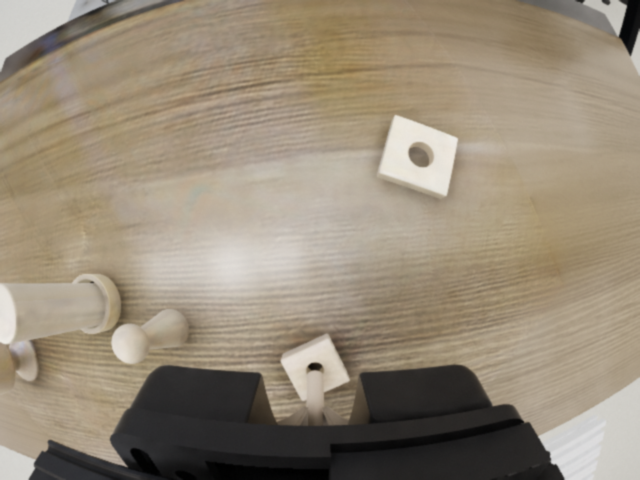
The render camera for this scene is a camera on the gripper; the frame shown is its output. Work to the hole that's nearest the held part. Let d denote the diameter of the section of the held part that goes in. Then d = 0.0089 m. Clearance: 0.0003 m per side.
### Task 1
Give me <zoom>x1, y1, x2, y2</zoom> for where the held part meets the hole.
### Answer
<zoom>260, 350, 360, 450</zoom>
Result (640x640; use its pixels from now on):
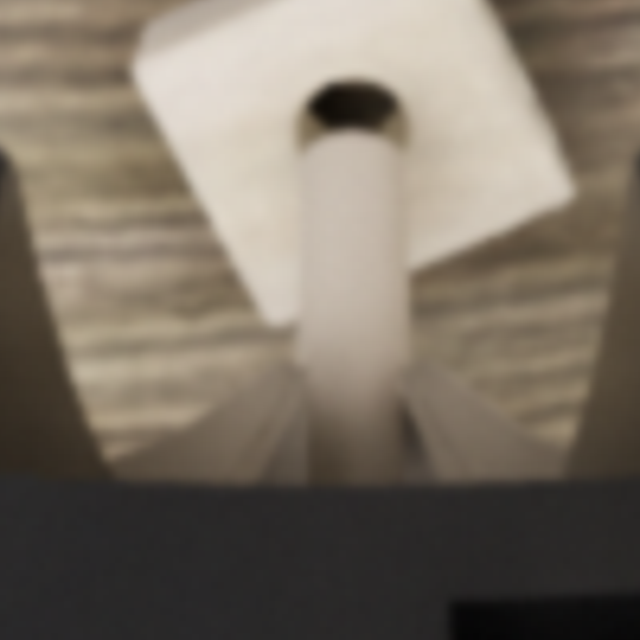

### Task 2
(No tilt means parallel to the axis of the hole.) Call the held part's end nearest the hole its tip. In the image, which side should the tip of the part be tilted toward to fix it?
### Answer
Left

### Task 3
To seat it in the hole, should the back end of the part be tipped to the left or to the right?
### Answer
right

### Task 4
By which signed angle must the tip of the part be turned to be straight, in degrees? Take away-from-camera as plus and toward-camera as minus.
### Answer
+33°

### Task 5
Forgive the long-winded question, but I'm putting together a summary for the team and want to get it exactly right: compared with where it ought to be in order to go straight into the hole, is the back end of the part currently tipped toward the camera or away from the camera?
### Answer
Away

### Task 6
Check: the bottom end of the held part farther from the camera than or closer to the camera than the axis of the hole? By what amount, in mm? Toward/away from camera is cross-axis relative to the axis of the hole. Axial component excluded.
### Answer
0.4 mm farther

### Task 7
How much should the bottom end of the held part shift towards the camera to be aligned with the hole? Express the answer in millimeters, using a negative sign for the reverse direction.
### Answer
0.4
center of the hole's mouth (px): [353, 133]
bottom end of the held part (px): [353, 159]
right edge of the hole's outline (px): [410, 131]
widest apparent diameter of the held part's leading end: 105 px
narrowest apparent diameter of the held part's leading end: 63 px
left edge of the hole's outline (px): [297, 134]
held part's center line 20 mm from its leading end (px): [352, 353]
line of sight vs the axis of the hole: 18°
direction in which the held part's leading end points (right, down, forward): [0.00, -0.46, 0.89]
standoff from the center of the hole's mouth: 6.1 mm
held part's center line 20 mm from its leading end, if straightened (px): [355, 242]
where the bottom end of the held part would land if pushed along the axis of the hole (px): [352, 137]
